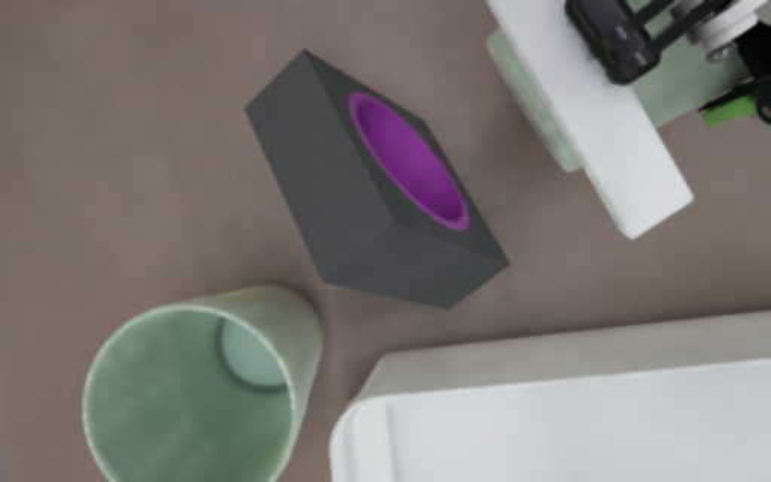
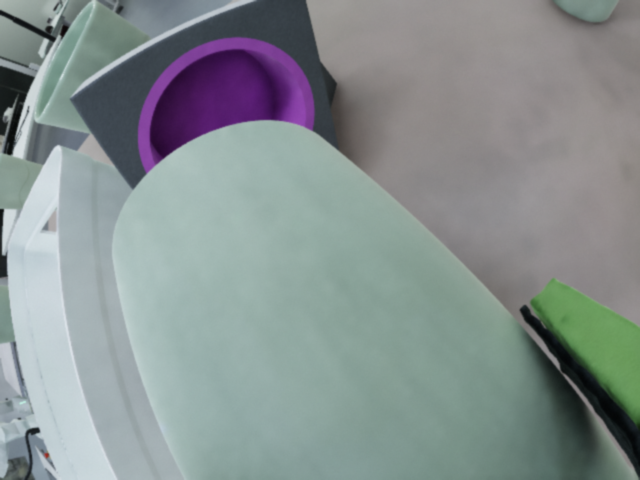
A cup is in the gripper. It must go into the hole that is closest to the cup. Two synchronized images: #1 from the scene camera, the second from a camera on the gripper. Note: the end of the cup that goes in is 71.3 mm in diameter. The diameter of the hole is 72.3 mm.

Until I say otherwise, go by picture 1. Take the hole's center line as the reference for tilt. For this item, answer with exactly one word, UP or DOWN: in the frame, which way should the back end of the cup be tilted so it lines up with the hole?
UP
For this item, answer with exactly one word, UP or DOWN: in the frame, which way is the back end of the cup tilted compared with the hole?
DOWN
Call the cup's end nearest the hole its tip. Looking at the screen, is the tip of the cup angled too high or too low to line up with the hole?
Too high
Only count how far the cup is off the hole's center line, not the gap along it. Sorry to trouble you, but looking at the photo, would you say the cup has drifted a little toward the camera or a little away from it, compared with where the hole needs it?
toward
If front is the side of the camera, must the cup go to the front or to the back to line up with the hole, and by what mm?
To the back, 13.7 mm.
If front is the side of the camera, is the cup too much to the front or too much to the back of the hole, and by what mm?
Too much to the front, 13.7 mm.
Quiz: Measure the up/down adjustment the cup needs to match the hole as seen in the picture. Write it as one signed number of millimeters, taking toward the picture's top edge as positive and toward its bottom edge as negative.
+15.0 mm
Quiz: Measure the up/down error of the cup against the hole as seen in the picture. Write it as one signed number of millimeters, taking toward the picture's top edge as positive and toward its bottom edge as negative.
-15.0 mm
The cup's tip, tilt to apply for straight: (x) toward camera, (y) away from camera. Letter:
y
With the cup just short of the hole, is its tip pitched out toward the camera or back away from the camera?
Out toward the camera
